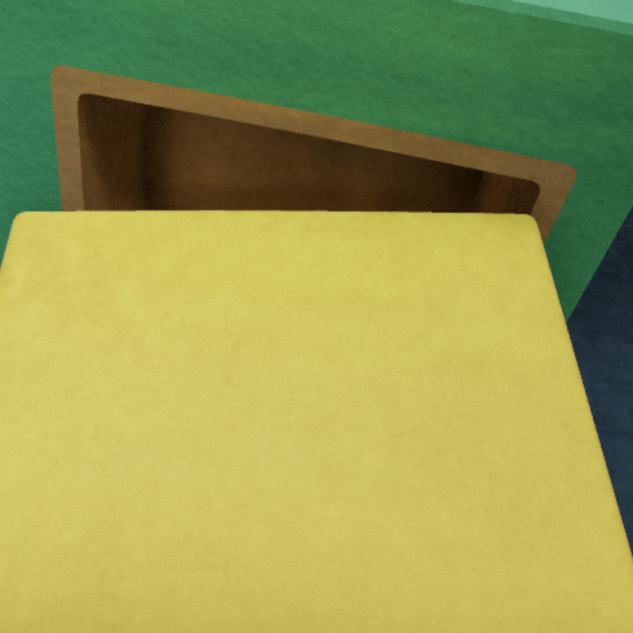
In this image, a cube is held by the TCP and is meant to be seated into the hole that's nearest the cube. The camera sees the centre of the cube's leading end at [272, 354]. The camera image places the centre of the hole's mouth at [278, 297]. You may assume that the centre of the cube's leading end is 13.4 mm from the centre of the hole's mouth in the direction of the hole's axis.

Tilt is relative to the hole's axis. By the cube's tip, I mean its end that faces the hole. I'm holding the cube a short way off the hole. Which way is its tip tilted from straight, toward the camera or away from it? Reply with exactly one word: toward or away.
toward

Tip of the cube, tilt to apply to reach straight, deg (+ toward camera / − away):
-4°

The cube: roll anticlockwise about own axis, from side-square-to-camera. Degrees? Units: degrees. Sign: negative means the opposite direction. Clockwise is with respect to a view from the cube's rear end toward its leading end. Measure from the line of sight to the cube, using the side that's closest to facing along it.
-1

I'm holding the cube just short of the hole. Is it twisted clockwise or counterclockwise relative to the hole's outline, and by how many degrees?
Counterclockwise, 6 degrees.

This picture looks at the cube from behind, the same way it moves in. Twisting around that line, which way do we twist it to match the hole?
Clockwise.

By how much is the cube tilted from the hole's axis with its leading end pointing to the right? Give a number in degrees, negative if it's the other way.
-11
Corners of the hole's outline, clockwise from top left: [76, 88], [546, 182], [424, 448], [92, 376]
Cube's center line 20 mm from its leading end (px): [272, 467]
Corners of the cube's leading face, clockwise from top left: [13, 202], [536, 207], [444, 454], [94, 453]
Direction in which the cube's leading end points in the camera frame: [-0.01, -0.74, 0.67]
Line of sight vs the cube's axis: 57 degrees
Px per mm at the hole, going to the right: 5.6
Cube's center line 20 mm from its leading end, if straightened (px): [249, 458]
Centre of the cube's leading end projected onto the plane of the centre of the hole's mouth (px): [285, 296]
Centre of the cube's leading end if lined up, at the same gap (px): [265, 355]
